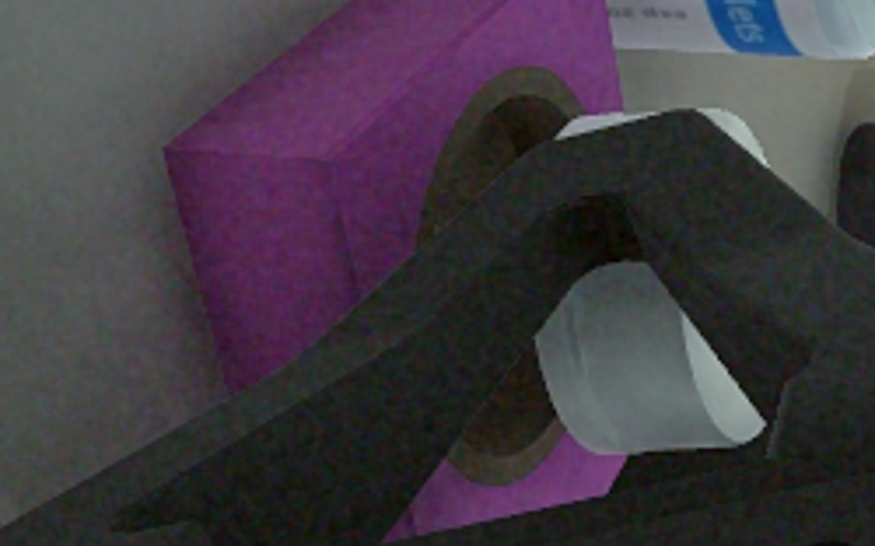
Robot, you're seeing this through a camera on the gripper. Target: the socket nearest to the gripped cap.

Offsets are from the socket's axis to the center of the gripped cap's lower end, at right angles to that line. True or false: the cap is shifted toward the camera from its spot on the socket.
True

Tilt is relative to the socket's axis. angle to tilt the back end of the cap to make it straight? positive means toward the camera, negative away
+1.9°

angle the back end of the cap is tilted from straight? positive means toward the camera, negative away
-1.9°

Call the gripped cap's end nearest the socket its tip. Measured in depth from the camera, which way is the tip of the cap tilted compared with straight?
Toward the camera

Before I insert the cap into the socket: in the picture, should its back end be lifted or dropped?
Dropped

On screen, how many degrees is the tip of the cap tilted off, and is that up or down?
7.9°, down

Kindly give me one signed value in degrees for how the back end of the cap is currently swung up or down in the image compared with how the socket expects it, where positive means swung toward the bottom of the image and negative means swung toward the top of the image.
-7.9°
